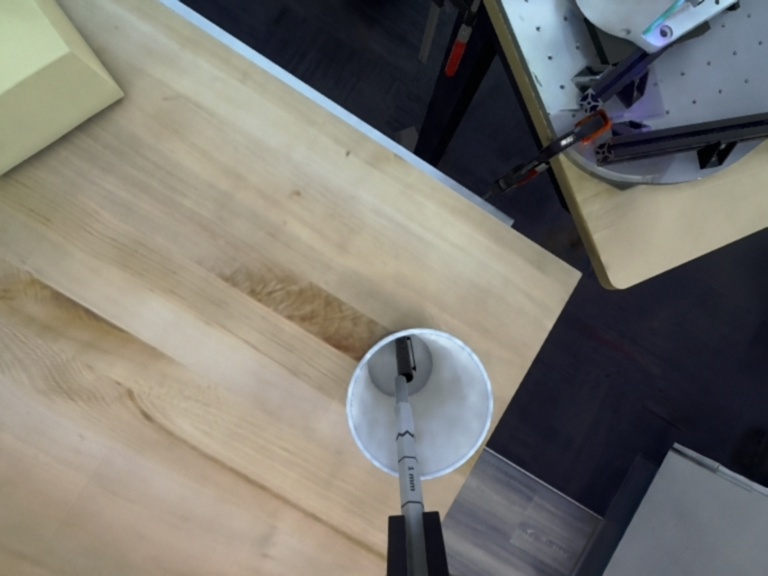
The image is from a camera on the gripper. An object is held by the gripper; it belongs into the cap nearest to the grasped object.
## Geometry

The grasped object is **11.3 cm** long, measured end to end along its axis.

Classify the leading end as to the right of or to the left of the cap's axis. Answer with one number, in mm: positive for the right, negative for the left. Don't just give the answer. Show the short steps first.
Leading end at (400, 379), cap at (405, 378)
Gap along the axis ≈ 5.4 mm
Pushed straight in, it lands at (399, 374)
Its miss has a component of 5.7 px to the left
Scale that way ≈ 1.29 px/mm
Offset = 5.7 / 1.29 = 4.4 mm
So: -4.4
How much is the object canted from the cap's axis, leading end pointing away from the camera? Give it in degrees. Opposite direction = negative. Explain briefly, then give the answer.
If it were straight, the object would be seen about 49° from end-on
It's seen about 42° from end-on
Its back end leans 49 - 42 = 7° nearer to the camera, so its leading end points further from the camera
So: 7
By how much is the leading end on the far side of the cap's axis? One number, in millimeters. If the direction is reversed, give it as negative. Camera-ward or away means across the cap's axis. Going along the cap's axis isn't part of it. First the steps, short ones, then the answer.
Leading end at (400, 379), cap at (405, 378)
Gap along the axis ≈ 5.4 mm
Pushed straight in, it lands at (399, 374)
Its miss has a component of 4.2 px nearer to the camera
Scale that way ≈ 0.91 px/mm
Offset = 4.2 / 0.91 = 4.6 mm
So: -4.6
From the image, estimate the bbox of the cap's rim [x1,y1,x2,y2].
[399, 373, 412, 382]
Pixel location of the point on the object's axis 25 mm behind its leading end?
(402, 406)
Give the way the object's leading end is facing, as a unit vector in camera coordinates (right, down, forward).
[-0.02, -0.40, 0.91]
